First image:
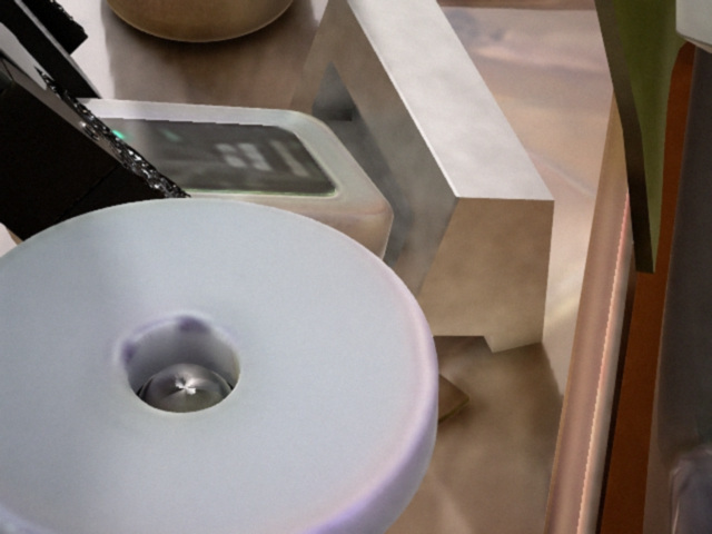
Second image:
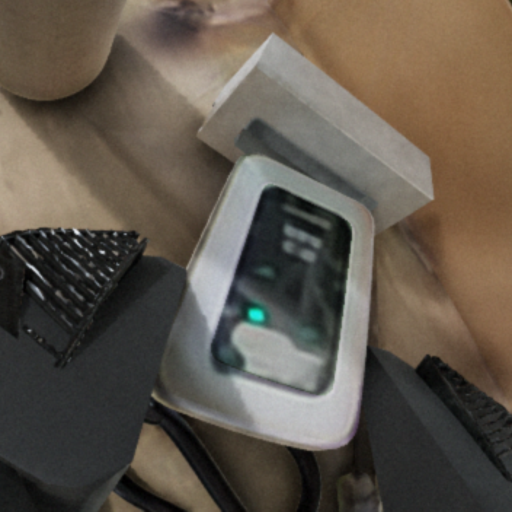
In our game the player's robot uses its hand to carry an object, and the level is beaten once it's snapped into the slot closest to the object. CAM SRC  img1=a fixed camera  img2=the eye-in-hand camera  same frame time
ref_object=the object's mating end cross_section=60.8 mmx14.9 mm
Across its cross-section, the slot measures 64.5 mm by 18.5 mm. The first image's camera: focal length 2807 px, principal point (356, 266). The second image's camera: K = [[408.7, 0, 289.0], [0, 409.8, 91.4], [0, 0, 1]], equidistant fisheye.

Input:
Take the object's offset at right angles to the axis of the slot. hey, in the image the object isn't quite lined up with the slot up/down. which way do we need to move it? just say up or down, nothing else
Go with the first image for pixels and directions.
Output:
up

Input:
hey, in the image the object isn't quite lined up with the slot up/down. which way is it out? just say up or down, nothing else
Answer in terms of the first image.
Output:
down

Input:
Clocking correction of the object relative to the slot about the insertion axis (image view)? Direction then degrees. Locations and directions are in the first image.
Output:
CW 11.1 deg
